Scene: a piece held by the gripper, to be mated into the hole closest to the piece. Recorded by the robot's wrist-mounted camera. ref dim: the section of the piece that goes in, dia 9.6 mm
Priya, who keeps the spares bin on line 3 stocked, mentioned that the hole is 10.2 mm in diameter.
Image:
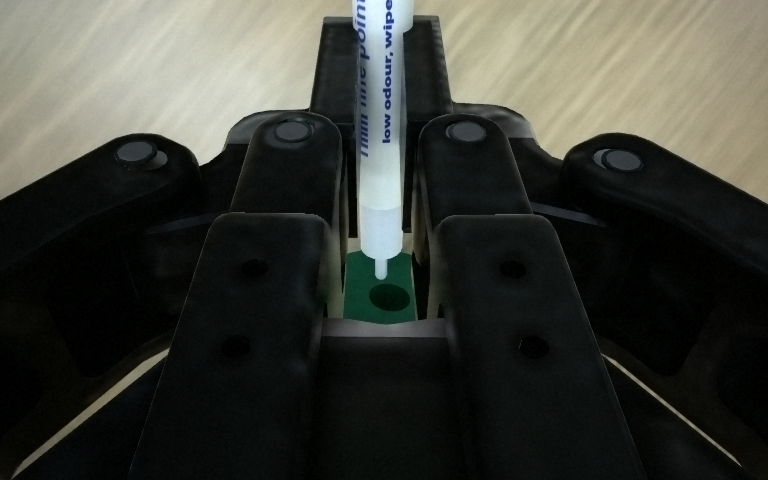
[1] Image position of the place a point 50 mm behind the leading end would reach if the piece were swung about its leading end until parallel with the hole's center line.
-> (414, 83)
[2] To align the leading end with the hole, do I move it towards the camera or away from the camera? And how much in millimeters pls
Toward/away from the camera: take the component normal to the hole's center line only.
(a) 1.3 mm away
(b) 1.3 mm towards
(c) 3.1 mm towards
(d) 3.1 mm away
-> b
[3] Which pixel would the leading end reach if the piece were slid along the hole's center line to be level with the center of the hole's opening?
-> (378, 291)
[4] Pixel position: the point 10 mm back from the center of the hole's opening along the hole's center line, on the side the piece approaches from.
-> (395, 265)
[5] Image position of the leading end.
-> (381, 278)
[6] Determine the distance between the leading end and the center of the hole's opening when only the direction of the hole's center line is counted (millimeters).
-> 4.3 mm
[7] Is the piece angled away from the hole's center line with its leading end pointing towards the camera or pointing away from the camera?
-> away
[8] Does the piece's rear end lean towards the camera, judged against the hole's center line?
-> yes
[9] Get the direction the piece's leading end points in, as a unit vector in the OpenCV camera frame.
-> [-0.01, 0.76, 0.65]
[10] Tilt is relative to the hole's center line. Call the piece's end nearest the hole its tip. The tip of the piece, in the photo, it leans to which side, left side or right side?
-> right
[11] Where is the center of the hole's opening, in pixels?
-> (389, 297)
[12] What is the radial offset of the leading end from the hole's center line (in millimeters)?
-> 3.1 mm
